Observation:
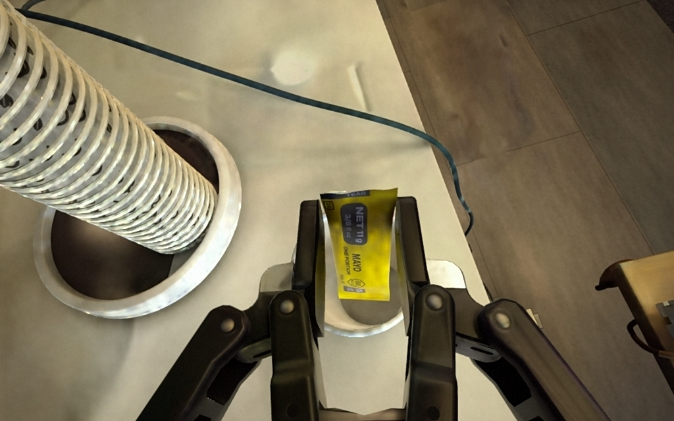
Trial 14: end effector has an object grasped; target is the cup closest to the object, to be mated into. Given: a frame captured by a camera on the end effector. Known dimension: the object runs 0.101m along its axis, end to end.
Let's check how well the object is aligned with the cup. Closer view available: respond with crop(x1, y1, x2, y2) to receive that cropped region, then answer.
crop(180, 51, 550, 421)
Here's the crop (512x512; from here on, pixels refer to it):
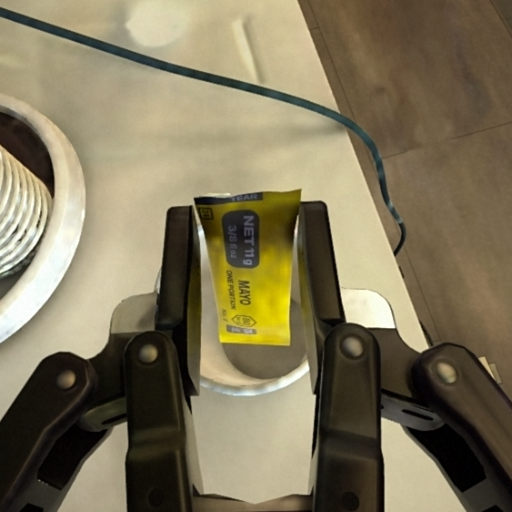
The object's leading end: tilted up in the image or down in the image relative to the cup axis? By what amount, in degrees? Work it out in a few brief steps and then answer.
Leading end at [254, 343]
50 mm back along its center line: [251, 283]
If it were straight, that would be at [237, 320]
The difference has a component of 37.5 px up in the image
At about 2.91 px/mm, that's 37.5 / 2.91 = 12.9 mm
Its tail end leans asin(12.9 / 50) = 15° that way, so its leading end points down in the image
Answer: Down, 15°
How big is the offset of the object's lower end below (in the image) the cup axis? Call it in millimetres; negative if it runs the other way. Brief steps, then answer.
Leading end at [254, 343], cup at [242, 295]
Gap along the axis ≈ 18.2 mm
Pushed straight in, it lands at [259, 349]
Its miss has a component of 54.1 px down in the image
Scale that way ≈ 2.16 px/mm
Offset = 54.1 / 2.16 = 25.0 mm
Answer: 25.0
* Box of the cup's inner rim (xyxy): [160, 215, 331, 386]
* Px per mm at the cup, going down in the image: 2.1
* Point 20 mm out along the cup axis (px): [236, 285]
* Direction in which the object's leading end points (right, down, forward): [0.08, 0.60, 0.80]
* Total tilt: 16°
